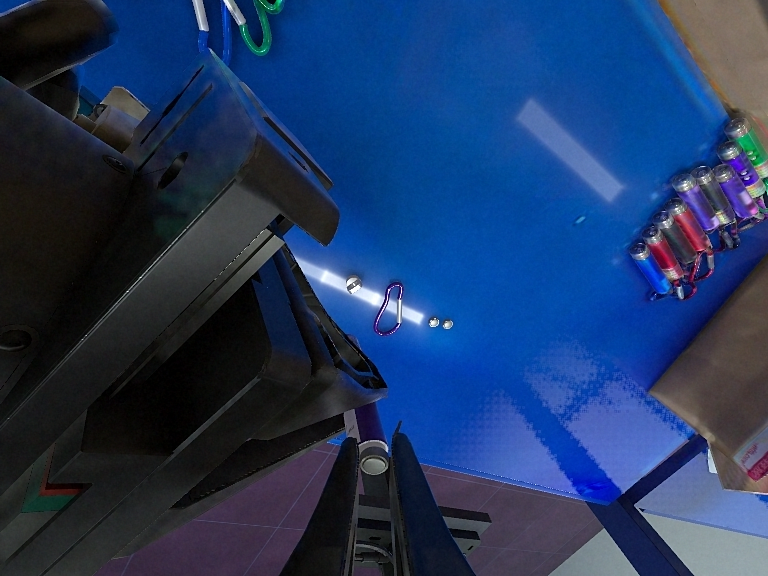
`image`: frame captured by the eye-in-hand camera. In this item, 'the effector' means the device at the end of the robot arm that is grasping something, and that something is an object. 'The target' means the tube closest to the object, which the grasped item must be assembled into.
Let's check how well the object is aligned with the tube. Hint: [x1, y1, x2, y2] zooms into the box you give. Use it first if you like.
[330, 390, 430, 490]
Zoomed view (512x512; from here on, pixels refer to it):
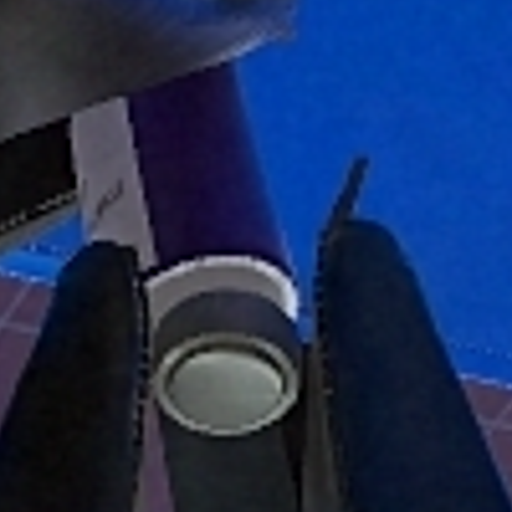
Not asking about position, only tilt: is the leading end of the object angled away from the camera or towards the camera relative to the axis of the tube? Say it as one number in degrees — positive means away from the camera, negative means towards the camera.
+5
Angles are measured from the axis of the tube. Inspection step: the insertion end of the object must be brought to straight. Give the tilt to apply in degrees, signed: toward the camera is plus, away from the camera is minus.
5°
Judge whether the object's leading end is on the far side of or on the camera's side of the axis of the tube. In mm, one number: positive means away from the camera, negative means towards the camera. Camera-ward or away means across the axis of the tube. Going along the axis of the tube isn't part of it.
-6.2
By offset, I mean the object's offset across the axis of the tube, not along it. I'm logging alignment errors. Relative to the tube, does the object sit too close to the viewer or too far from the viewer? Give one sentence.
It sits too close to the viewer.
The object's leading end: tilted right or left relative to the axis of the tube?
Right
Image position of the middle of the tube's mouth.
(204, 322)
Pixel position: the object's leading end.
(226, 339)
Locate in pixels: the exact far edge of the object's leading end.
(235, 391)
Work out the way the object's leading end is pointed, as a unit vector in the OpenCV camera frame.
[-0.01, -0.39, 0.92]
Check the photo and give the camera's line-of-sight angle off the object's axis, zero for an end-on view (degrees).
50°
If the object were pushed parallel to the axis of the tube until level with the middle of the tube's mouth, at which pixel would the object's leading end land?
(208, 254)
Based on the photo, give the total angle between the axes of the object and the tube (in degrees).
12°
